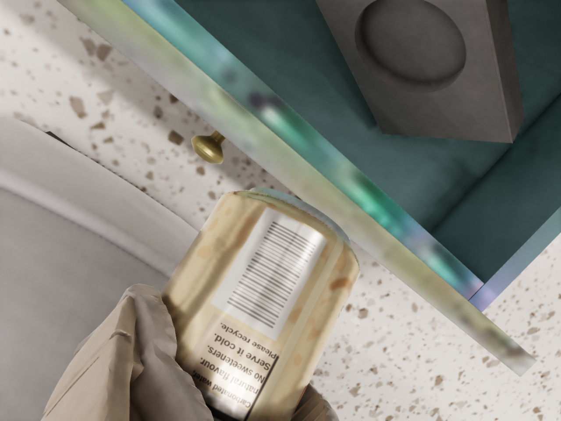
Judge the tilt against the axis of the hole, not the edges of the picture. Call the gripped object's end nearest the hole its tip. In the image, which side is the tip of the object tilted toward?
Left
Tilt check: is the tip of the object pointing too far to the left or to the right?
left
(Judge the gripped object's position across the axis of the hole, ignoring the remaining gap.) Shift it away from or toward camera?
Away
